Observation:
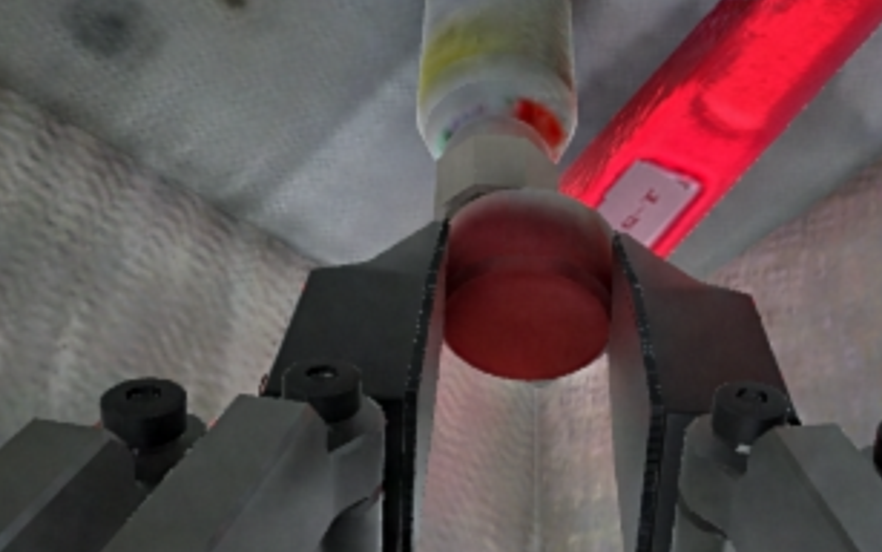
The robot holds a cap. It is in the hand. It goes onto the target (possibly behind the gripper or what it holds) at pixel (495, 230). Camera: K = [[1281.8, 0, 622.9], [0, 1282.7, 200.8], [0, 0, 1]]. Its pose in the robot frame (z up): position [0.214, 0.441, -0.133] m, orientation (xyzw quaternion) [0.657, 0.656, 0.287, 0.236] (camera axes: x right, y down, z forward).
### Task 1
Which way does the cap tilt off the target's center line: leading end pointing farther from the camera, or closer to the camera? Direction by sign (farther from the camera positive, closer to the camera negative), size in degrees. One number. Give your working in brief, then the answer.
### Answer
If it were straight, the cap would be seen about 46° from end-on
It's seen about 46° from end-on
Its back end leans 46 - 46 = 0°
Answer: 0
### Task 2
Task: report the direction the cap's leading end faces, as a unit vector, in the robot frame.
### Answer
[0.00, 0.08, -1.00]
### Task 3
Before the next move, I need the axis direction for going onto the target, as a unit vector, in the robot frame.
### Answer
[0.00, 0.00, -1.00]
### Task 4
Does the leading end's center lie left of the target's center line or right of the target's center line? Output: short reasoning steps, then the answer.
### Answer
Leading end at [531, 250], target at [495, 230]
Gap along the axis ≈ 7.2 mm
Pushed straight on, it lands at [530, 211]
Its miss has a component of 35.3 px right
Scale that way ≈ 7.54 px/mm
Offset = 35.3 / 7.54 = 4.7 mm
Answer: Right
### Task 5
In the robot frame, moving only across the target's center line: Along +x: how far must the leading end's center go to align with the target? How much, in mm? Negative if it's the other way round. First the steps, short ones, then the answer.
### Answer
Move right ≈ -4.7 mm, along [0.03, 1.00, 0.00]
Move farther from the camera ≈ 3.5 mm, along [1.00, -0.03, 0.00]
x: -4.7 × 0.03 + 3.5 × 1.0 = 3.4 mm
Answer: 3.4
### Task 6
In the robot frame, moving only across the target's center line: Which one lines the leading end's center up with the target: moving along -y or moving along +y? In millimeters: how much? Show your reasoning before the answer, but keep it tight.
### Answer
Move right ≈ -4.7 mm, along [0.03, 1.00, 0.00]
Move farther from the camera ≈ 3.5 mm, along [1.00, -0.03, 0.00]
y: -4.7 × 1.0 + 3.5 × -0.03 = -4.8 mm
Answer: 4.8 mm -y
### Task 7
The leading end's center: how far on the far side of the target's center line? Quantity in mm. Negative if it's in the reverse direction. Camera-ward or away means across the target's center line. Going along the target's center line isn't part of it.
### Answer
-3.5
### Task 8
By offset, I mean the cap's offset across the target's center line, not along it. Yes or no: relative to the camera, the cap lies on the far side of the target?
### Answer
No
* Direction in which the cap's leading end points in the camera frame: [0.01, -0.69, 0.73]
